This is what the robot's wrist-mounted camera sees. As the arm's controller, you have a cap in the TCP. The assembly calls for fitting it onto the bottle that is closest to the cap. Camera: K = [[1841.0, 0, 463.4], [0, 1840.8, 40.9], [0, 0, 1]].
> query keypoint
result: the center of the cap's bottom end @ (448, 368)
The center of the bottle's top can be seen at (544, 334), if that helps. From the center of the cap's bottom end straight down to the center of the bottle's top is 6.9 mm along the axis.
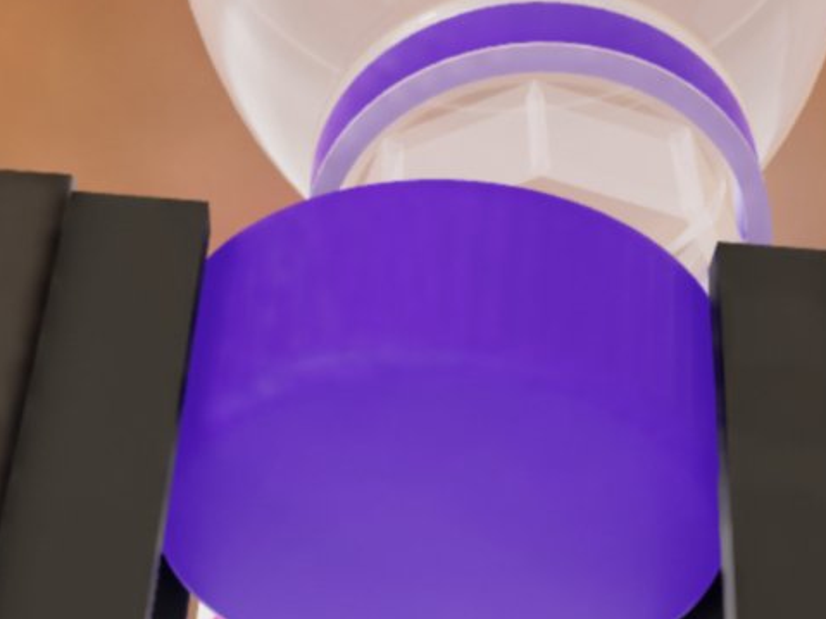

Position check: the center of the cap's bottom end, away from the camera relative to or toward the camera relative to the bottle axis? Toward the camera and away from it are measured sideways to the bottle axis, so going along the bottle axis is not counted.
toward
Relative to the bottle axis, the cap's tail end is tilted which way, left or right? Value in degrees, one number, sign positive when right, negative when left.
-3
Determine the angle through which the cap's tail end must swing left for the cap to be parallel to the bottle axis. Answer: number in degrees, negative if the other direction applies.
-3
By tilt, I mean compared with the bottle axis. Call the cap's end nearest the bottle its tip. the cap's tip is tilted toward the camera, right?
yes
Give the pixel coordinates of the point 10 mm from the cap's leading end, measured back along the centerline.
(441, 515)
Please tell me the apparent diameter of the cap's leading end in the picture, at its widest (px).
558 px
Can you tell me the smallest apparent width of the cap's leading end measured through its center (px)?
350 px
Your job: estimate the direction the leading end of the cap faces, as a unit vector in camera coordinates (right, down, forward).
[0.03, -0.67, 0.74]
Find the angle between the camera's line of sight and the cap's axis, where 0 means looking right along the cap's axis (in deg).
52°
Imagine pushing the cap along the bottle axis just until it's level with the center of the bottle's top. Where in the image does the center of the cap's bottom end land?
(447, 293)
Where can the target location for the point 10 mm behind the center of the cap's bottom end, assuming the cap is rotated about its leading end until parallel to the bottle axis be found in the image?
(448, 494)
